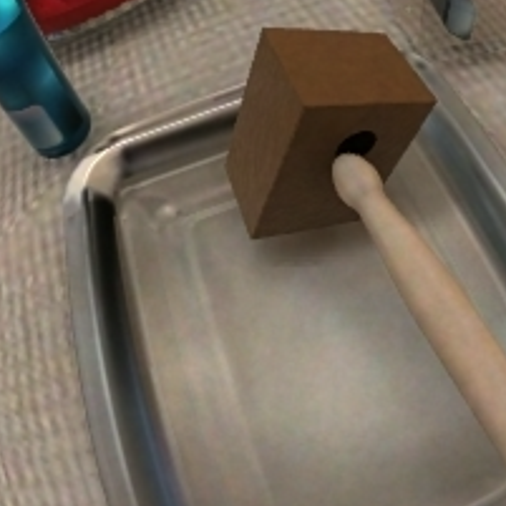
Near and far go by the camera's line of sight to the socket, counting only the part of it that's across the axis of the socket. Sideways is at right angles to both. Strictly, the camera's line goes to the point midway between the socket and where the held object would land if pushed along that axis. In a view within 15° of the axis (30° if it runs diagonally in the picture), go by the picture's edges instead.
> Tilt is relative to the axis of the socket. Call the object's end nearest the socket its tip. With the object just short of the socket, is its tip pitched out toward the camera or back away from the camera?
Out toward the camera

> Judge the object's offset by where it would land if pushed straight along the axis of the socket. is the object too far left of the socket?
yes

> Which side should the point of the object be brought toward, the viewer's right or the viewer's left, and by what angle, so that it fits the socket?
The viewer's right, 5°

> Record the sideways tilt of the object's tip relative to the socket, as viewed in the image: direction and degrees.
Left, 5°
